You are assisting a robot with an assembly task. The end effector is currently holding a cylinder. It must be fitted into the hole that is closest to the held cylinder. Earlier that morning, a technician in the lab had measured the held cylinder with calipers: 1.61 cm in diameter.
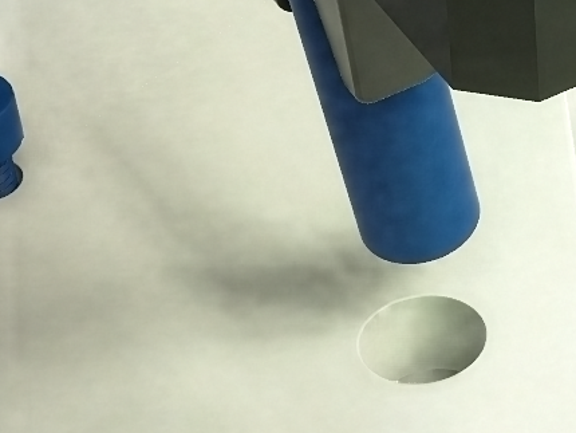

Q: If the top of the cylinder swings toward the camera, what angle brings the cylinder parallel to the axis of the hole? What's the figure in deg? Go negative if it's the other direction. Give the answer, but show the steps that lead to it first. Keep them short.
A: If it were straight, the cylinder would be seen about 49° from end-on
It's seen about 44° from end-on
Its top leans 49 - 44 = 5° toward the camera, so its bottom points away from the camera
So: -5

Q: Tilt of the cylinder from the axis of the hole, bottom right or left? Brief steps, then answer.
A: Bottom at x=420, y=220
20 mm back along its center line: x=390, y=115
If it were straight, that would be at x=403, y=102
The difference has a component of 14.8 px left
At about 7.91 px/mm, that's 14.8 / 7.91 = 1.9 mm
Its top leans asin(1.9 / 20) = 5° that way, so its bottom points right
So: right

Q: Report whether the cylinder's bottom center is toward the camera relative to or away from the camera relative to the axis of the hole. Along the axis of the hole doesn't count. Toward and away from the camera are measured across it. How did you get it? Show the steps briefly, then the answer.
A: Bottom at x=420, y=220, hole at x=422, y=338
Gap along the axis ≈ 13.7 mm
Pushed straight in, it lands at x=431, y=297
Its miss has a component of 39.4 px away from the camera
Scale that way ≈ 5.09 px/mm
Offset = 39.4 / 5.09 = 7.7 mm
So: away
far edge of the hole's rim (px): x=416, y=295
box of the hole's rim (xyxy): [359, 295, 485, 382]
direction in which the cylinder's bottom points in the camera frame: [0.14, 0.68, 0.72]
